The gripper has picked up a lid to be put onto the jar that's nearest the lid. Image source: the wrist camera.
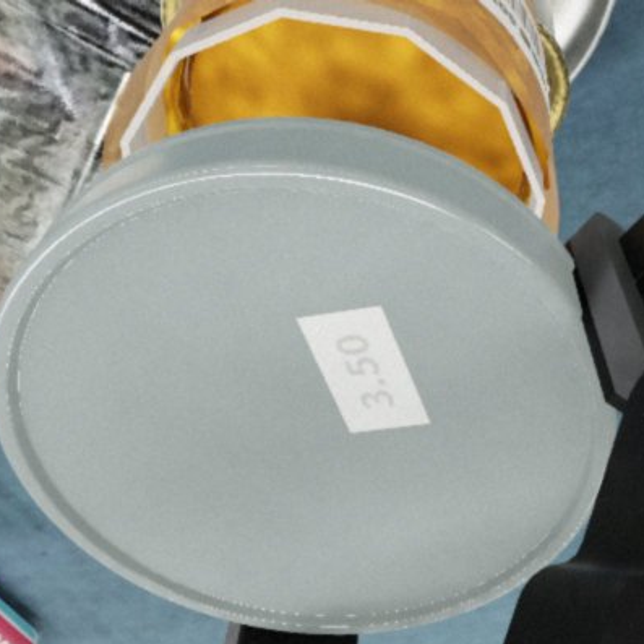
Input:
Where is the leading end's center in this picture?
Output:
(324, 391)
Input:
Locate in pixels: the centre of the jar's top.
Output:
(336, 219)
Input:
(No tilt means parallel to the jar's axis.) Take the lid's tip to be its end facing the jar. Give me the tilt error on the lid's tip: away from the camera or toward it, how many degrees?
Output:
Away from the camera, 6°
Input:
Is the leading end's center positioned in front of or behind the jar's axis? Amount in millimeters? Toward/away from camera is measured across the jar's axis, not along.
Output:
Behind, 0.6 mm
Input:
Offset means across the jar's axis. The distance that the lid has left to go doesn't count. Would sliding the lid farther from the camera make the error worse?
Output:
Yes
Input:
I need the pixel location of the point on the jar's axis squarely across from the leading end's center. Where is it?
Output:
(295, 382)
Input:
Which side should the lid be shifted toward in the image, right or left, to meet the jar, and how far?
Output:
Left, 4.5 mm
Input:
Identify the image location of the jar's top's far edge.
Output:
(304, 363)
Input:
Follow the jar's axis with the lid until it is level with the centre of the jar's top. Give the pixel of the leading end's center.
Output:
(359, 228)
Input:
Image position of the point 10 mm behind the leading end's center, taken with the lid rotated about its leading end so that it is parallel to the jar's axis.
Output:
(314, 441)
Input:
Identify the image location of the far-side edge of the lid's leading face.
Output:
(280, 570)
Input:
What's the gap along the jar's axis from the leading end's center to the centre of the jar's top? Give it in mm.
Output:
43.6 mm
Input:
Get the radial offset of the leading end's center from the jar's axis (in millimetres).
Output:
4.5 mm
